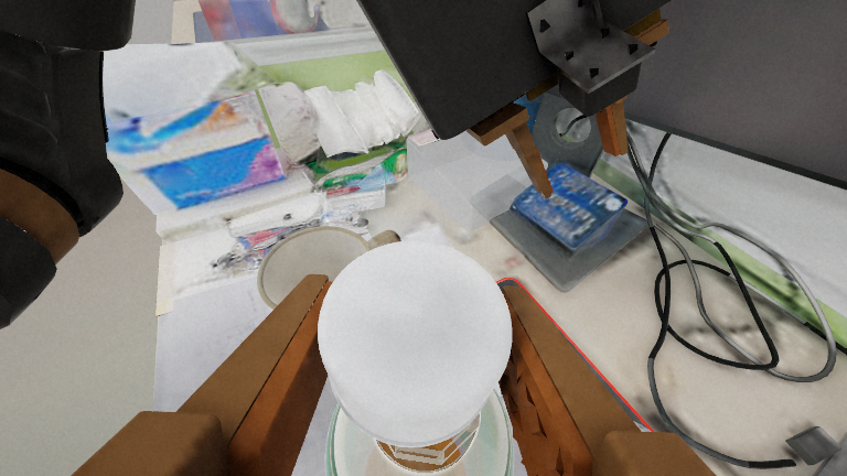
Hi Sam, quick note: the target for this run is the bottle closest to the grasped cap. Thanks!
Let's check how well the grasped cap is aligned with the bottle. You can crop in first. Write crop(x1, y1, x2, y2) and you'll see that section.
crop(270, 206, 540, 476)
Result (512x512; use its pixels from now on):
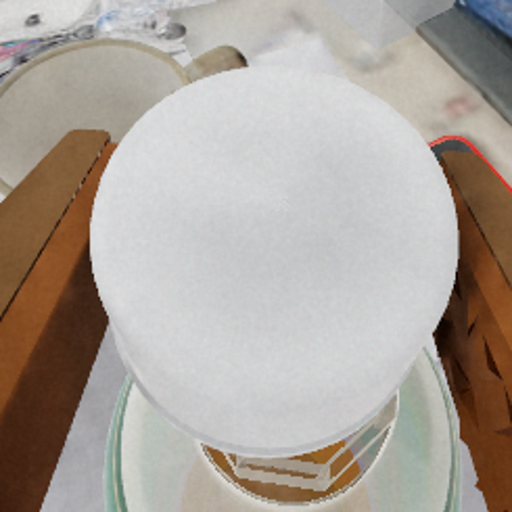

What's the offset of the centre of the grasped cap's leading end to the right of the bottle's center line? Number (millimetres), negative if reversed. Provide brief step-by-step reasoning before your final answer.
Lower end at (270, 275), bottle at (295, 353)
Gap along the axis ≈ 15.6 mm
Pushed straight on, it lands at (269, 329)
Its miss has a component of 27.8 px left
Scale that way ≈ 8.53 px/mm
Offset = 27.8 / 8.53 = 3.3 mm
So: -3.3

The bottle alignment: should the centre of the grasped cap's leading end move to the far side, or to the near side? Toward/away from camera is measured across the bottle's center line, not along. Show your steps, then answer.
Lower end at (270, 275), bottle at (295, 353)
Gap along the axis ≈ 15.6 mm
Pushed straight on, it lands at (269, 329)
Its miss has a component of 21.4 px to the far side
Scale that way ≈ 9.01 px/mm
Offset = 21.4 / 9.01 = 2.4 mm
So: near side

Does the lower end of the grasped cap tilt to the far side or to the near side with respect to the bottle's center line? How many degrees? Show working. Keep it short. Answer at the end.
Lower end at (270, 275)
10 mm back along its center line: (275, 232)
If it were straight, that would be at (271, 228)
The difference has a component of 2.9 px to the near side
At about 10.75 px/mm, that's 2.9 / 10.75 = 0.3 mm
Its top leans asin(0.3 / 10) = 2° that way, so its lower end points to the far side
So: 2 deg to the far side

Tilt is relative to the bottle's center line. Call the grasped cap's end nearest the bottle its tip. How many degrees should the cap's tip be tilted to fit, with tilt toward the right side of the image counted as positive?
2°

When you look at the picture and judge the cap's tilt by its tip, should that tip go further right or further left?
The tip should go further right.
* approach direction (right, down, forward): [-0.03, 0.68, 0.74]
